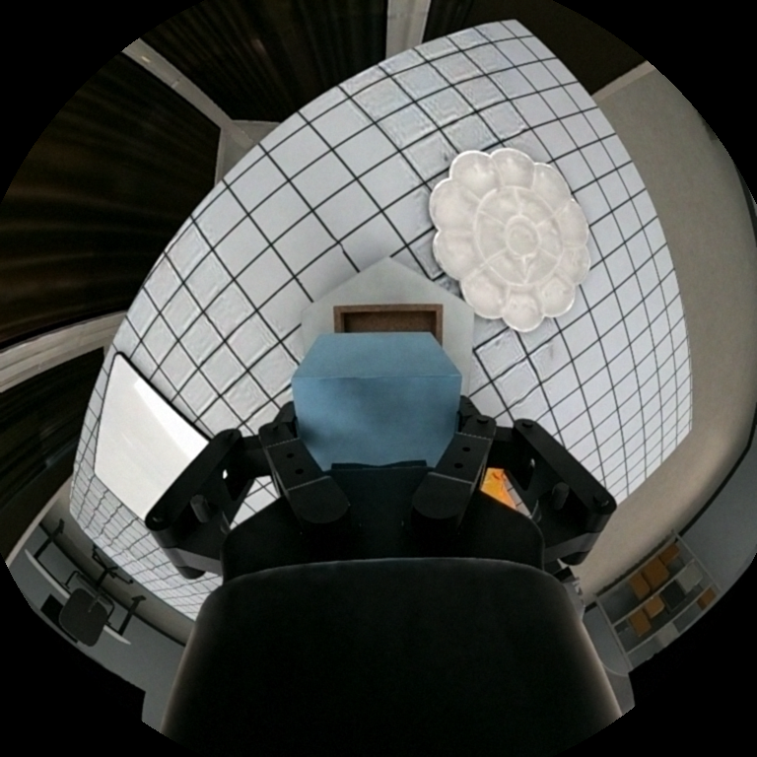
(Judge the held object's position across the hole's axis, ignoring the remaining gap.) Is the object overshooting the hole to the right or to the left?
left
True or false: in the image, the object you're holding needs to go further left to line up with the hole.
False
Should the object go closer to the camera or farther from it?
Closer
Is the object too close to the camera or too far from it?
Too far
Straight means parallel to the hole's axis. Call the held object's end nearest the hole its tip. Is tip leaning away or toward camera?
toward
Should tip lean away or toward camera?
away
